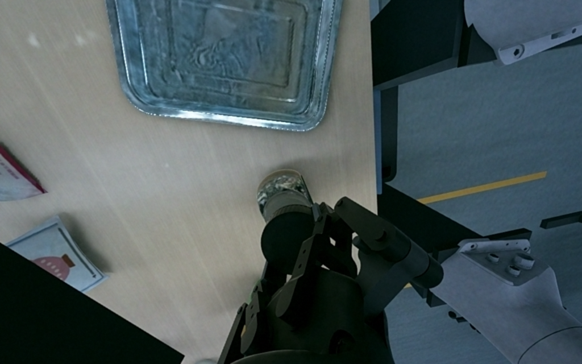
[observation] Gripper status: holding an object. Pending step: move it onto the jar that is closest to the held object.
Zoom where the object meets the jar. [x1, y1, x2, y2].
[250, 160, 370, 280]
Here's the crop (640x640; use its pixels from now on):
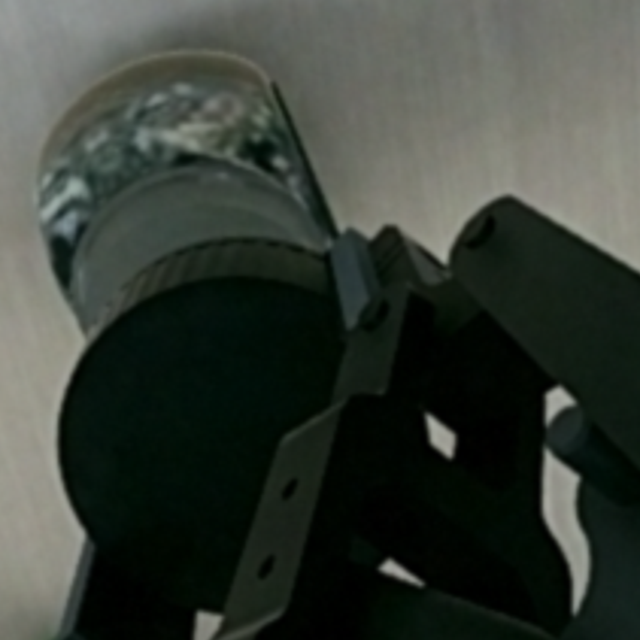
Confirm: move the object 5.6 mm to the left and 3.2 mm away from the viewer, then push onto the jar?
Not yet. Swing the object's rear end 8 degrees to the right and 9 degrees away from the viewer, pivoting on its leading end. Then make that move, and push it straight on.
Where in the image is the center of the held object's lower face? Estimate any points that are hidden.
(246, 396)
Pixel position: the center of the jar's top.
(205, 316)
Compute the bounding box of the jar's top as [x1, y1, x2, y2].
[83, 205, 325, 418]
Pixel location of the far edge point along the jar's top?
(222, 417)
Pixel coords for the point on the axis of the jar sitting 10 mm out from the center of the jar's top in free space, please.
(209, 341)
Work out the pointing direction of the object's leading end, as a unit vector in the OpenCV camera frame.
[0.07, -0.19, 0.98]
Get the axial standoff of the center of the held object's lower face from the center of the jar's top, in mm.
35.5 mm
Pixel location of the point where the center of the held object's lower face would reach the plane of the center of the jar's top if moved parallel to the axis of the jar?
(228, 299)
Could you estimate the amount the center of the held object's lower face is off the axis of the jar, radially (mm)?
6.5 mm
